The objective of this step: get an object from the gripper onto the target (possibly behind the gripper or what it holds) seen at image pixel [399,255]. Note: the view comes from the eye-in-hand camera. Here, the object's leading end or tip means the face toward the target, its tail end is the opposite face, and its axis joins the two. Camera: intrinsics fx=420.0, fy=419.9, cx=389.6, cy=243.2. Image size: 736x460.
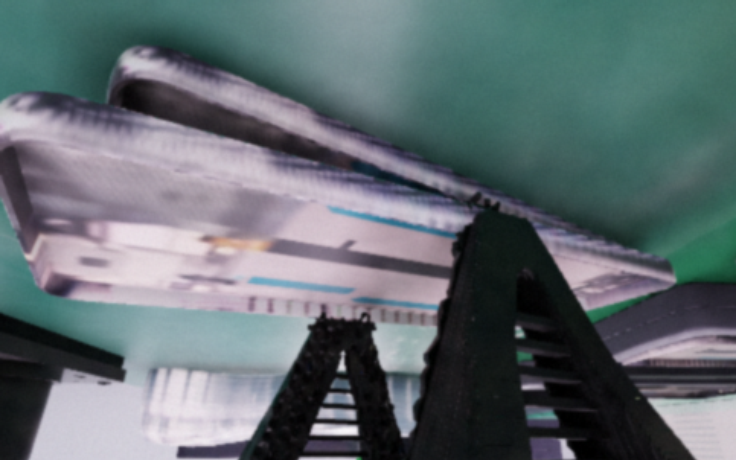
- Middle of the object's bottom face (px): (397, 263)
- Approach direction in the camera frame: [-0.01, -0.91, 0.42]
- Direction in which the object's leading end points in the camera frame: [-0.06, -0.92, 0.39]
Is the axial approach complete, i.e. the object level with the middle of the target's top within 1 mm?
No
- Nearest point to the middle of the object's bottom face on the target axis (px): (400, 278)
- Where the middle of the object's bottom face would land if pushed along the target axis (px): (397, 237)
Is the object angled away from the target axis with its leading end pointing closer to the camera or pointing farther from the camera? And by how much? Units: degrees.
1 degree closer
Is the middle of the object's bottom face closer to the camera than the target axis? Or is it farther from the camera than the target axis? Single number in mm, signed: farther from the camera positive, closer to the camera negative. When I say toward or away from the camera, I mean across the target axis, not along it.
-13.0
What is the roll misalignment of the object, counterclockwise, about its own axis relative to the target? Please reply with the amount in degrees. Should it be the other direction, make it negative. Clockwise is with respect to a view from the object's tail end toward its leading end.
3
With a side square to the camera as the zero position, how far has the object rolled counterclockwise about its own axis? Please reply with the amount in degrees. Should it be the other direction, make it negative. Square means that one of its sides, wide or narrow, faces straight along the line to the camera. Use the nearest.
-34
